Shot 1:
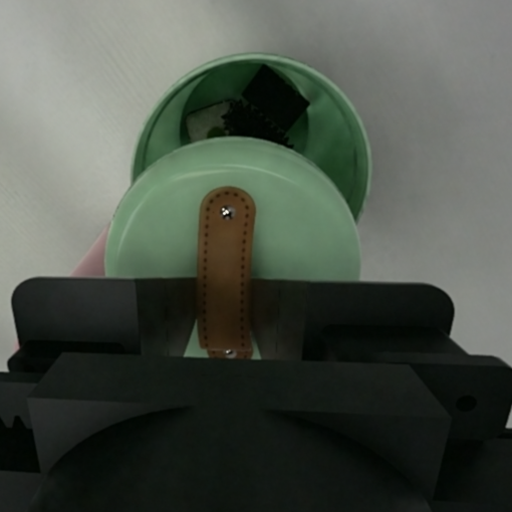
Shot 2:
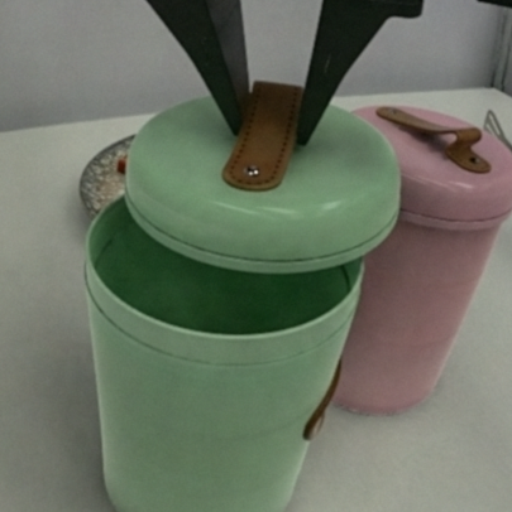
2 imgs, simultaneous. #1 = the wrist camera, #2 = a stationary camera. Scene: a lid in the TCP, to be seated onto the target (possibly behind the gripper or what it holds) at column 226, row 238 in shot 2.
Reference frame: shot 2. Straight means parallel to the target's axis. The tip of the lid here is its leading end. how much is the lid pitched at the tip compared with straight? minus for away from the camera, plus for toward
-2.4°
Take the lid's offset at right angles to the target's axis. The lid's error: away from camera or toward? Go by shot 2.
Away from the camera.
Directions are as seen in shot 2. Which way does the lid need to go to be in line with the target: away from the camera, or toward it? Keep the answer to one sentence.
It needs to go toward the camera.
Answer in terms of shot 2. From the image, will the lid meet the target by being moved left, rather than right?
Yes
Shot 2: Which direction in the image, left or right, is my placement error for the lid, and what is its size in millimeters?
Right, 12 mm
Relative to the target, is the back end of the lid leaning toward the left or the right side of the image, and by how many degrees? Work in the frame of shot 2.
Toward the left side, 1.9 degrees
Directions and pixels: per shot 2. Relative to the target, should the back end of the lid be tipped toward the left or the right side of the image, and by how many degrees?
Toward the right side, 1.9 degrees
